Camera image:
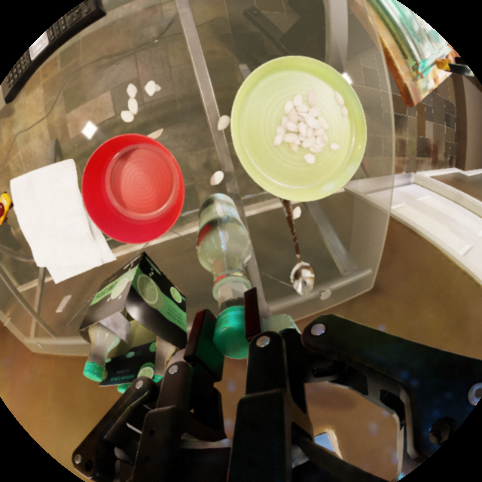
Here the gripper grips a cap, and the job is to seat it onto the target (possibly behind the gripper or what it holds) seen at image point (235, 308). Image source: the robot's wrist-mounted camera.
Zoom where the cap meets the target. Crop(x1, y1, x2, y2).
crop(170, 270, 270, 370)
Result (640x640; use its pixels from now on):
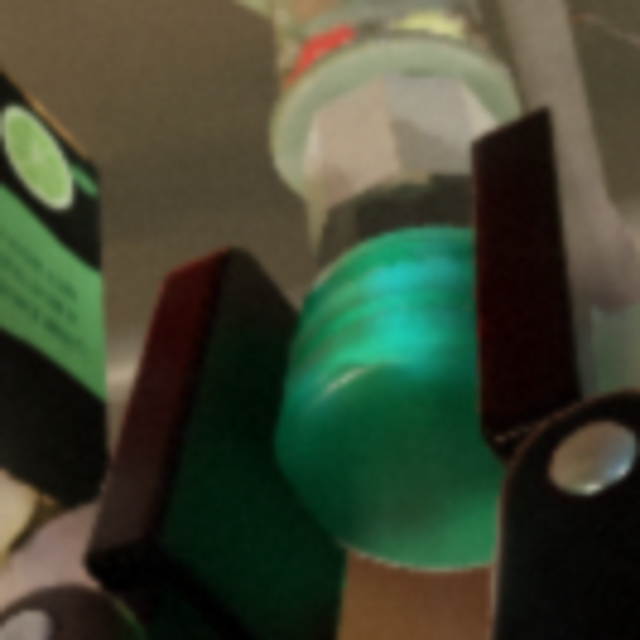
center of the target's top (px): (419, 242)
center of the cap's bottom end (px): (440, 346)
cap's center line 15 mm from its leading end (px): (437, 456)
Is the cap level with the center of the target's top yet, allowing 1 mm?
no
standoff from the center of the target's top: 12.4 mm
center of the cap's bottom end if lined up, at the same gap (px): (441, 346)
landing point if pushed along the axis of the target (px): (418, 241)
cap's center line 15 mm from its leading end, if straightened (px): (471, 490)
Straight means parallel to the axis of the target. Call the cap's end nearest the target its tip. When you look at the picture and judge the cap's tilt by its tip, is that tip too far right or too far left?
The tip is too far right.
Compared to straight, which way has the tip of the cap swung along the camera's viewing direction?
Away from the camera
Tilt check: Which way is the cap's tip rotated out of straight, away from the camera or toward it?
The tip is rotated 19.3° away from the camera.
